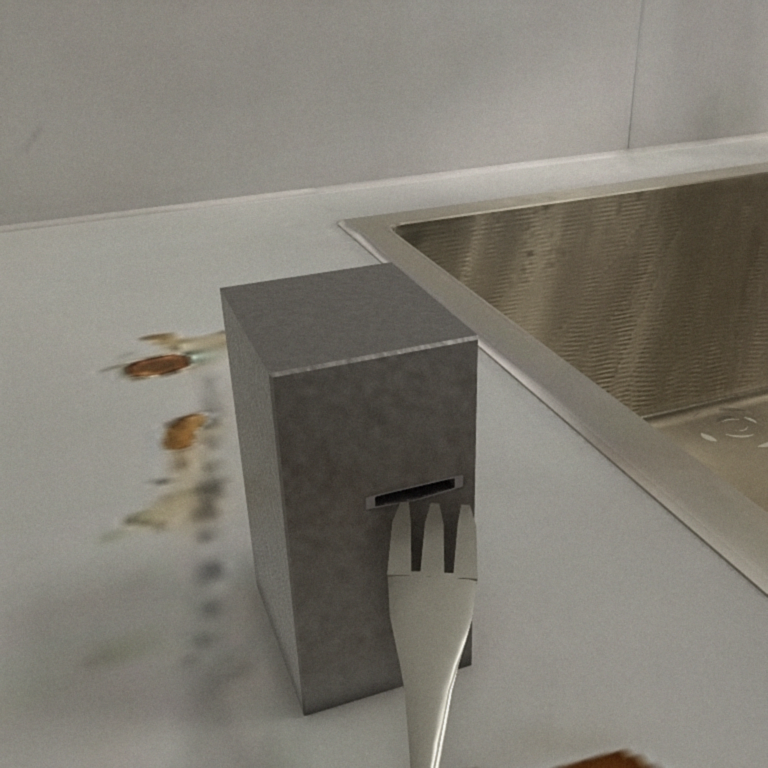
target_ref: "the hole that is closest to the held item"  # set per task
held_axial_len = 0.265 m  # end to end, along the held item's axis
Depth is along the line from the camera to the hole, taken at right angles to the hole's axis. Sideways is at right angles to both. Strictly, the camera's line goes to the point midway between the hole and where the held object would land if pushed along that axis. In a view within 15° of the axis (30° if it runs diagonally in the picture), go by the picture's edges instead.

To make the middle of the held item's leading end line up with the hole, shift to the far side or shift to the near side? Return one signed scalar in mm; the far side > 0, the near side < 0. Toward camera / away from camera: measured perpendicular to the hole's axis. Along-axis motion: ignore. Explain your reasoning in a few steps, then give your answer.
Leading end at (434, 505), hole at (415, 493)
Gap along the axis ≈ 4.9 mm
Pushed straight in, it lands at (424, 492)
Its miss has a component of 4.9 px to the far side
Scale that way ≈ 4.02 px/mm
Offset = 4.9 / 4.02 = 1.2 mm
So: -1.2
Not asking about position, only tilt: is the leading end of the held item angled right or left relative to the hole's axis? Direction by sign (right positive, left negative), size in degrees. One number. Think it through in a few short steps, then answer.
Leading end at (434, 505)
30 mm back along its center line: (429, 643)
If it were straight, that would be at (509, 606)
The difference has a component of 86.6 px left
At about 6.26 px/mm, that's 86.6 / 6.26 = 13.8 mm
Its rear end leans asin(13.8 / 30) = 27° that way, so its leading end points right
So: +27
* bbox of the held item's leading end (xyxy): [398, 501, 471, 510]
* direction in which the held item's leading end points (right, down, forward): [0.07, -0.63, 0.77]
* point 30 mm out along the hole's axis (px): (484, 589)
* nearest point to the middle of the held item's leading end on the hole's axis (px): (425, 506)
